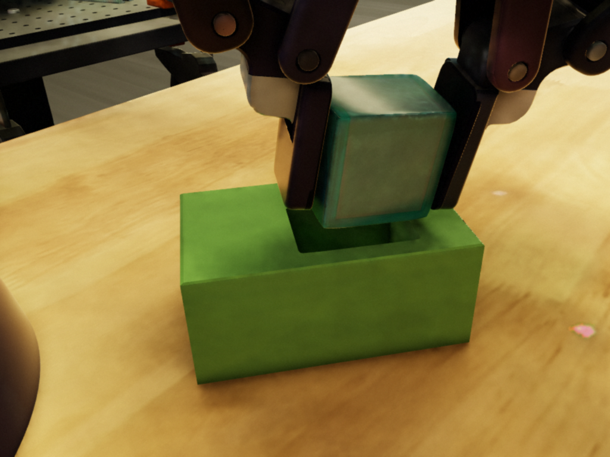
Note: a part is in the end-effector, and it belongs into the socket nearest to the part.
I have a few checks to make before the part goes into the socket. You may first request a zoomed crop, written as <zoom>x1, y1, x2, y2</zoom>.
<zoom>220, 10, 490, 280</zoom>
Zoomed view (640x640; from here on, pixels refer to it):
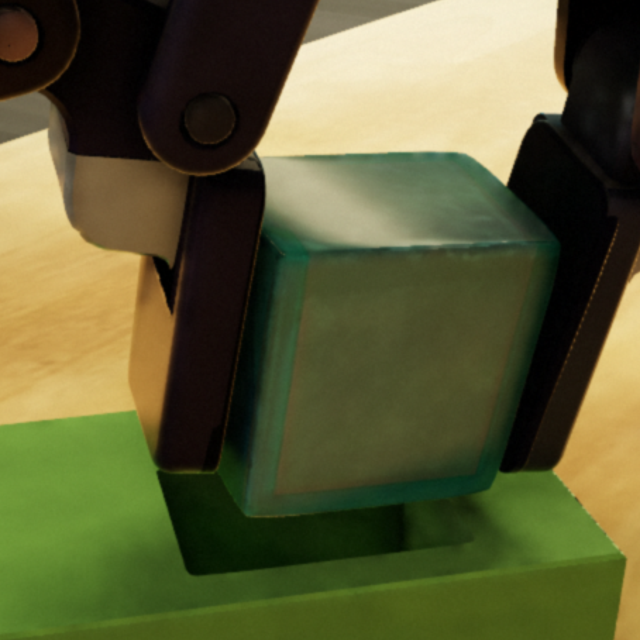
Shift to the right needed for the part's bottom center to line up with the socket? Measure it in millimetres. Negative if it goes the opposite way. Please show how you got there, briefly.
Bottom at [330, 449], socket at [307, 504]
Gap along the axis ≈ 6.8 mm
Pushed straight in, it lands at [329, 495]
Its miss has a component of 21.9 px to the right
Scale that way ≈ 7.92 px/mm
Offset = 21.9 / 7.92 = 2.8 mm
=> -2.8
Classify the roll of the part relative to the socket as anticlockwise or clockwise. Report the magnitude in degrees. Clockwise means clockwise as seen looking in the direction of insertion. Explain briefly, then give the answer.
Across its bottom, its midline runs from [207, 463] to [446, 436]
Matched to the socket, that would run from [202, 450] to [454, 448]
So it's rolled about 9° anticlockwise
=> 9 deg anticlockwise
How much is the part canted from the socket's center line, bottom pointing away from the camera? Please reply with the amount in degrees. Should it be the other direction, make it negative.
+7
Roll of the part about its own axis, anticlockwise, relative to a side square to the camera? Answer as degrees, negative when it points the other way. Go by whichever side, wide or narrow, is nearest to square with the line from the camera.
+31
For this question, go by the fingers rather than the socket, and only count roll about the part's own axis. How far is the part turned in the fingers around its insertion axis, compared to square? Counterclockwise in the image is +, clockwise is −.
9°
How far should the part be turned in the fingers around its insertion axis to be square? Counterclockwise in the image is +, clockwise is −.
-9°
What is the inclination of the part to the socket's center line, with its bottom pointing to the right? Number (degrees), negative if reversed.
-9
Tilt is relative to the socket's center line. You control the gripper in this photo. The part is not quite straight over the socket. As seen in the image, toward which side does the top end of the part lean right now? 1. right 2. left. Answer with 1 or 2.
1
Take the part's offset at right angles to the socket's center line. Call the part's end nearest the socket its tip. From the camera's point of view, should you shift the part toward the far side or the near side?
The near side
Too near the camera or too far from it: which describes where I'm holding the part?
Too far from it.
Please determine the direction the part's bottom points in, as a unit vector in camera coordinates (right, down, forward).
[-0.12, 0.78, 0.62]
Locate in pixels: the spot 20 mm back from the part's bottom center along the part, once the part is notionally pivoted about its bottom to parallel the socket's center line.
[334, 298]
